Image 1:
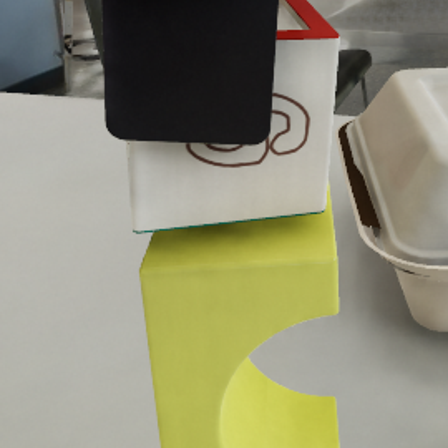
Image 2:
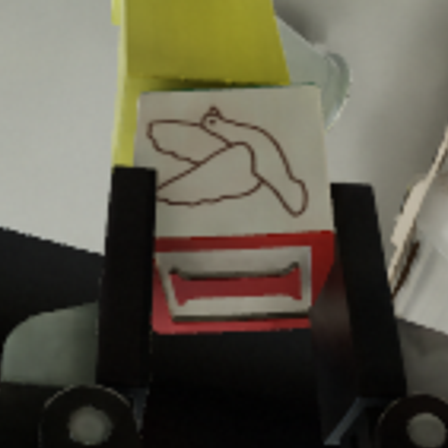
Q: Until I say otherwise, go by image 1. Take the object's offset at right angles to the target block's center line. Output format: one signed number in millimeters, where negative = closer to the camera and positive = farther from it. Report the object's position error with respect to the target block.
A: 6
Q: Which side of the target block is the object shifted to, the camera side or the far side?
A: The far side, 6 mm.
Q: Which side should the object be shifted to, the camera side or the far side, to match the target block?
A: The camera side, 6 mm.
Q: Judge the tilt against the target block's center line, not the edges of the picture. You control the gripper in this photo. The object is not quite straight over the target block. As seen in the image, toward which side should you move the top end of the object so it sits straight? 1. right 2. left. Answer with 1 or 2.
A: 2
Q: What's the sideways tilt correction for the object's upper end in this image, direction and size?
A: Left, 5°
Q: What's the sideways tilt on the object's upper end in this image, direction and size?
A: Right, 5°
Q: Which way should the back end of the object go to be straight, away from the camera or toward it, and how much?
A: Away from the camera, 6 degrees.
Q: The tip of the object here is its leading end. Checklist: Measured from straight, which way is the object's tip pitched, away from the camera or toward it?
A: The tip is pitched 6° away from the camera.
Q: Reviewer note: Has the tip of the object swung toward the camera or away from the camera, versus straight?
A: The tip has swung 6° away from the camera.
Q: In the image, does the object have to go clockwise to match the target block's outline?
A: Yes.
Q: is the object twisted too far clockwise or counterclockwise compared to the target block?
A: counterclockwise
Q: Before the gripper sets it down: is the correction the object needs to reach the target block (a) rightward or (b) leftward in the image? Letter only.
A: a
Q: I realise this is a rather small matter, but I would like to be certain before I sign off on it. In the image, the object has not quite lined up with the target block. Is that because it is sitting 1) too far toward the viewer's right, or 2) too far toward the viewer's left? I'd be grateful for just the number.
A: 2
